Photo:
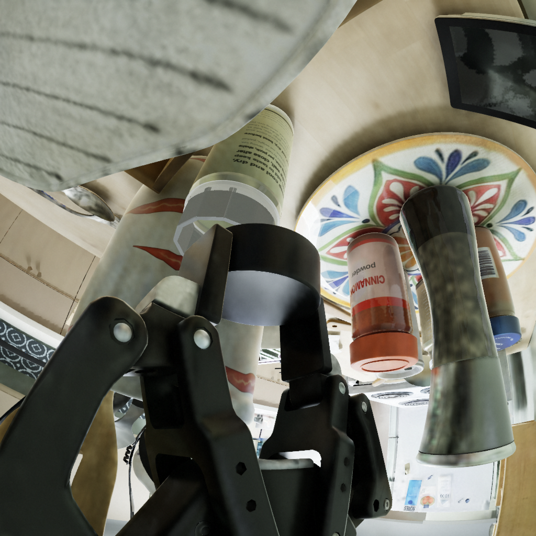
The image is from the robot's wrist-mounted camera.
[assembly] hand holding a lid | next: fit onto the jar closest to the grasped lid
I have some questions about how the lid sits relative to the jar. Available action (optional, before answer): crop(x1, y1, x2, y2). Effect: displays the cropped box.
crop(120, 90, 410, 380)
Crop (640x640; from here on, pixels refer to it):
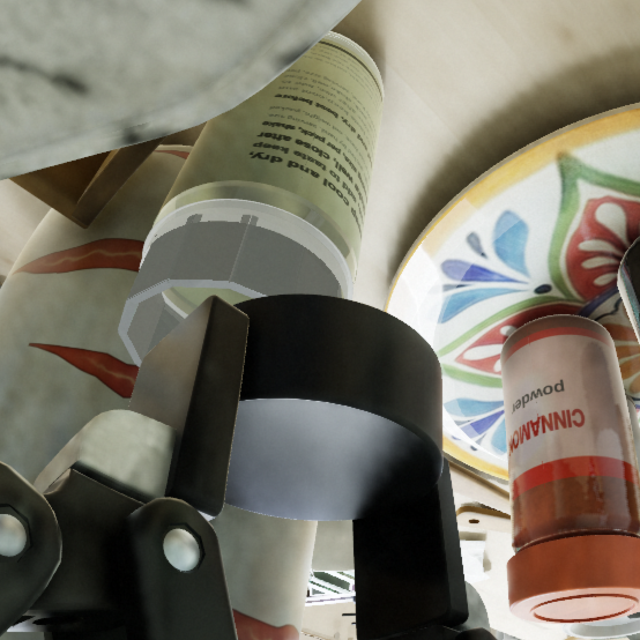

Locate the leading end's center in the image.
[310, 379]

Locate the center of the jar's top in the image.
[223, 356]

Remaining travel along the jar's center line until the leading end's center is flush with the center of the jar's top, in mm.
2.2 mm

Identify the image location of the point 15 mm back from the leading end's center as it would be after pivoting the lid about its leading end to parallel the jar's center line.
[297, 447]

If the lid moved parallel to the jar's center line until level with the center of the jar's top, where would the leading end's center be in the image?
[312, 370]

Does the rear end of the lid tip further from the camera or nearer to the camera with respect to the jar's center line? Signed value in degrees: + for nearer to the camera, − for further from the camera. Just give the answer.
+1

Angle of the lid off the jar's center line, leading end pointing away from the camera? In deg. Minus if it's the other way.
+1

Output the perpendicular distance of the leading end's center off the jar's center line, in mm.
17.9
